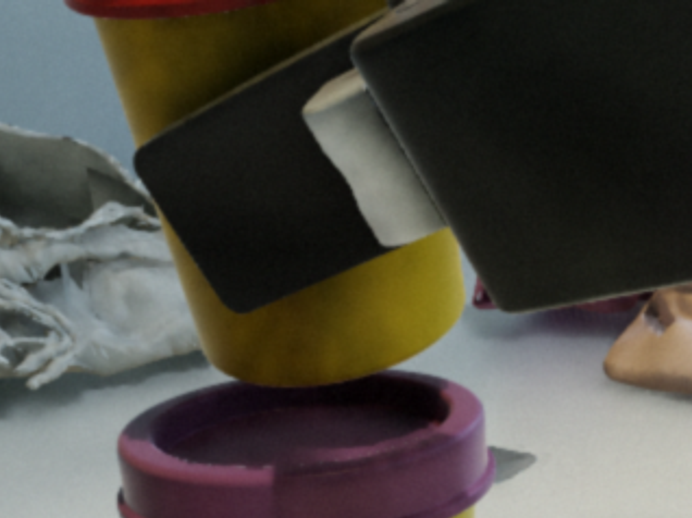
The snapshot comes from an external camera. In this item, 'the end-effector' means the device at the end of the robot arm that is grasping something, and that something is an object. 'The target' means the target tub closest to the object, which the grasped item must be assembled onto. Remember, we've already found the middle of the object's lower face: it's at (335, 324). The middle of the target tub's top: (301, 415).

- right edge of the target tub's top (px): (483, 397)
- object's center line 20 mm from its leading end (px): (302, 184)
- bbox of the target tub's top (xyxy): [115, 365, 480, 477]
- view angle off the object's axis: 65°
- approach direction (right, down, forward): [0.06, 0.93, 0.37]
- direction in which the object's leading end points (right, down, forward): [0.14, 0.82, 0.56]
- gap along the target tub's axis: 8.3 mm
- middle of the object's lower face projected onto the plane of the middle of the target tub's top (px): (341, 383)
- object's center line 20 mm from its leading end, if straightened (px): (320, 174)
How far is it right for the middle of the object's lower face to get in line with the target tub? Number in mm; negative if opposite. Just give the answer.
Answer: -5.7
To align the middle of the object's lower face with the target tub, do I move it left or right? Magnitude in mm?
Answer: 5.7 mm left
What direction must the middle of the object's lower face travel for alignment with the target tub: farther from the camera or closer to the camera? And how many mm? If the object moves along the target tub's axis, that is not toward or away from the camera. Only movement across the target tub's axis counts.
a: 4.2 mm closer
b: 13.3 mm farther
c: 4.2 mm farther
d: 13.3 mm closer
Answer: d
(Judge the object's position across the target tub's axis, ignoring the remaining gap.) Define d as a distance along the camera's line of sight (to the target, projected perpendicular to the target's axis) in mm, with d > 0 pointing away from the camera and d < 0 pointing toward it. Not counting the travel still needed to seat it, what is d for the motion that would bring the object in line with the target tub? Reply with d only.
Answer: -13.3
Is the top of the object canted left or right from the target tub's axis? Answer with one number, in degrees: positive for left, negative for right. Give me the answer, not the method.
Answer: 7
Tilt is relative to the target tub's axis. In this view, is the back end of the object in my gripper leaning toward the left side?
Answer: Yes
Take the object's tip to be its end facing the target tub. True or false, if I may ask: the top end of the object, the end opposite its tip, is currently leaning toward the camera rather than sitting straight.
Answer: True
